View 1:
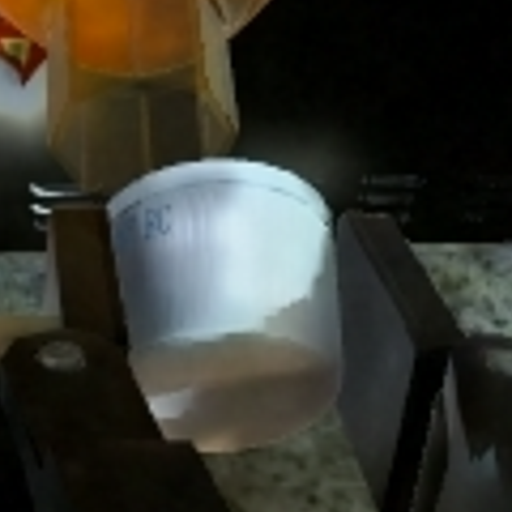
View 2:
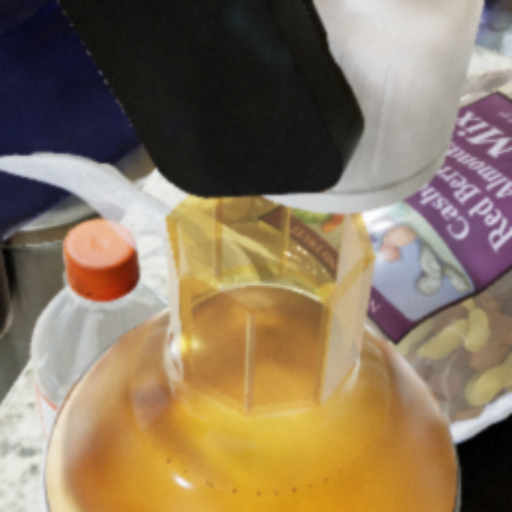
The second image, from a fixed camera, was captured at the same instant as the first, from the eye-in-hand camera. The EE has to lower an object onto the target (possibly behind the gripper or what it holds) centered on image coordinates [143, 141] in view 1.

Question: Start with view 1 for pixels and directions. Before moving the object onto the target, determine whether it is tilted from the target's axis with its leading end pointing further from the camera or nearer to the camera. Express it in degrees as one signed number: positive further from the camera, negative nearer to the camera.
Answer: -1
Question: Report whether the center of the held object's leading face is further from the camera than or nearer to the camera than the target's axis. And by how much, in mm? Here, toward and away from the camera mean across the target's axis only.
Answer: Further, 4.2 mm
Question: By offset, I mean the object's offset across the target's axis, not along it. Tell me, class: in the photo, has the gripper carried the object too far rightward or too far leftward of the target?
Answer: It has carried it too far rightward.
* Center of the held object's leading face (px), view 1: (213, 235)
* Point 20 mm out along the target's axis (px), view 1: (152, 260)
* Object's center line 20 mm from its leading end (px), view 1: (221, 368)
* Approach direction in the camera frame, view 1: [0.00, -0.80, 0.59]
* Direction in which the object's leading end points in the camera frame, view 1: [0.04, -0.82, 0.57]
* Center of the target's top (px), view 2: (271, 236)
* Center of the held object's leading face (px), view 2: (324, 113)
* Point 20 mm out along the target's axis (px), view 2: (279, 110)
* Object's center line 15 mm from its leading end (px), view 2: (337, 10)
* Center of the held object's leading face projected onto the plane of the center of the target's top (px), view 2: (316, 197)
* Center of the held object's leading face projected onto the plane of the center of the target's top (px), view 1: (203, 156)
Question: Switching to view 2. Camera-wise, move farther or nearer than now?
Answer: Nearer
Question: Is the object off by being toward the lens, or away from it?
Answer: Away from the lens, 7.4 mm.
